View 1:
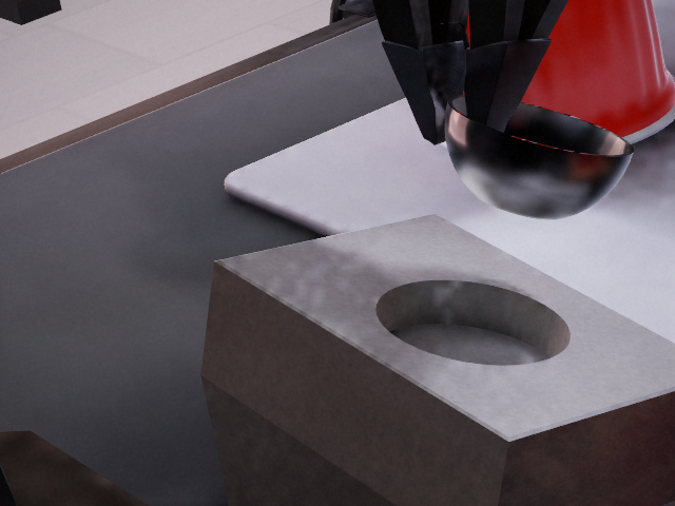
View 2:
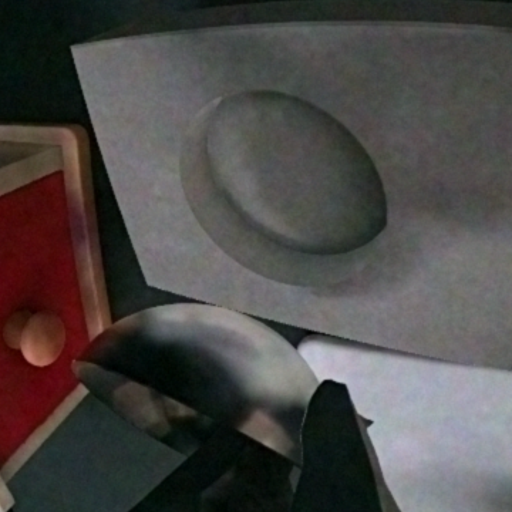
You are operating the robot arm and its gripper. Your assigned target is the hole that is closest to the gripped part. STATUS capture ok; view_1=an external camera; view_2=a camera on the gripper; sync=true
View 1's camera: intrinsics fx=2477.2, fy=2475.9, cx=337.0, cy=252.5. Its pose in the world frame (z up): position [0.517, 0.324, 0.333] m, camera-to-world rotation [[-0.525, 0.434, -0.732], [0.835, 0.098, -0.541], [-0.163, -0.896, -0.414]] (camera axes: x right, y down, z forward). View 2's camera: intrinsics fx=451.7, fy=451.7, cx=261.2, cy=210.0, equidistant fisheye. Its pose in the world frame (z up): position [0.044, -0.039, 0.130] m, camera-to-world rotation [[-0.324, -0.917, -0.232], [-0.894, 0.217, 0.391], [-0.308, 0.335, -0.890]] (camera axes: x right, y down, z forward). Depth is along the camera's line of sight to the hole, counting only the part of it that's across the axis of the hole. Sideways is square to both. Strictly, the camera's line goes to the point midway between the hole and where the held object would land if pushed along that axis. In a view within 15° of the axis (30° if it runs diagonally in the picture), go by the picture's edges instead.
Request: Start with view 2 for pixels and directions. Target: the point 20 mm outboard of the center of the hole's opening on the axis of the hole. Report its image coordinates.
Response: (231, 251)
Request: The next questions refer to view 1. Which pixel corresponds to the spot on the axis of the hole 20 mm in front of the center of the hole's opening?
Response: (484, 252)
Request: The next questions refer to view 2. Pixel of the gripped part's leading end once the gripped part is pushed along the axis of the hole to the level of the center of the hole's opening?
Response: (299, 255)
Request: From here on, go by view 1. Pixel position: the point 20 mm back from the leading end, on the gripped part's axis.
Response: (538, 133)
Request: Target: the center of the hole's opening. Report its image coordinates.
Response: (473, 321)
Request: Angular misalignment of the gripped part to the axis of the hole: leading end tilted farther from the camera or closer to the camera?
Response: closer
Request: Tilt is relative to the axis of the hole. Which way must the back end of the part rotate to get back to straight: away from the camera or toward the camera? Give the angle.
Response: Toward the camera, 8.1°
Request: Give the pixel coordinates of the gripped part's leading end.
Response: (518, 204)
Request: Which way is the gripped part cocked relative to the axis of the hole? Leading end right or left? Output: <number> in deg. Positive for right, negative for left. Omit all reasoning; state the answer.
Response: -5.8
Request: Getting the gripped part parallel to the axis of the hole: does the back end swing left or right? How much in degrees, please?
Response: left, 5.8°
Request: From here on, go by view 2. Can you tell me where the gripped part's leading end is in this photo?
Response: (242, 342)
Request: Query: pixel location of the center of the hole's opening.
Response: (274, 199)
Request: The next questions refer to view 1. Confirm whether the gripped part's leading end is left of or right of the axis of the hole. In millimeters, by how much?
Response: right, 7 mm
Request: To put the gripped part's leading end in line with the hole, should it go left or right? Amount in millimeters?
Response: left, 7 mm
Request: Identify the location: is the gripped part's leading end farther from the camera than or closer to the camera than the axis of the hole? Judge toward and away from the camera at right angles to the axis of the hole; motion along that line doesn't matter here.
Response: farther
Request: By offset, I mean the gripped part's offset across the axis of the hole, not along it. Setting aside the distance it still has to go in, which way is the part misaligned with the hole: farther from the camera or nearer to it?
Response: Farther
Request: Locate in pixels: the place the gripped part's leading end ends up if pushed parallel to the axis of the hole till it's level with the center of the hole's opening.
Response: (501, 303)
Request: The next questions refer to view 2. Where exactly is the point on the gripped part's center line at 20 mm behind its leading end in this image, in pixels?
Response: (197, 429)
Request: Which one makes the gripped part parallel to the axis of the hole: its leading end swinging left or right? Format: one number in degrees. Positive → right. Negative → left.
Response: 6.5
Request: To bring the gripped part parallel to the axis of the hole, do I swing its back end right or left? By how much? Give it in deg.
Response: left, 6.5°
